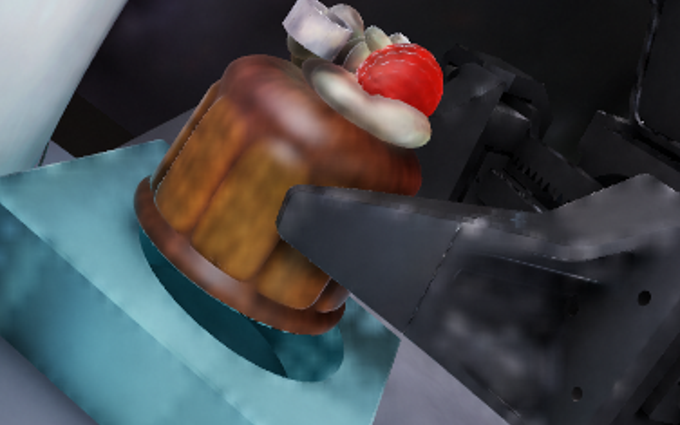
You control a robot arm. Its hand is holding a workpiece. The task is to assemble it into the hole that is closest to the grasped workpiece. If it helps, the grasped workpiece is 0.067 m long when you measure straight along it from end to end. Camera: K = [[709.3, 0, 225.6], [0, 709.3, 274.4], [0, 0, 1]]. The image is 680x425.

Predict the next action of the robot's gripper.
Swing the workpiece's back end 4.1° right, pivoting on its lower end. Shift the workpiece 0.67 cm right and 0.21 cm towards the camera. Then slide it straight in.
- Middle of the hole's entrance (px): [245, 284]
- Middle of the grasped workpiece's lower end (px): [237, 254]
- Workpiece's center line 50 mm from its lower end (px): [345, 90]
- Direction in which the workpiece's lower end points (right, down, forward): [-0.50, 0.76, 0.41]
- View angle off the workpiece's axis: 67.8°
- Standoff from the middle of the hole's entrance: 0.43 cm
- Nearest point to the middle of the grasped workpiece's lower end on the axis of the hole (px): [255, 273]
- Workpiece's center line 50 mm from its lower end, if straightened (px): [356, 99]
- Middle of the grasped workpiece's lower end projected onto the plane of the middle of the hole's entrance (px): [227, 266]
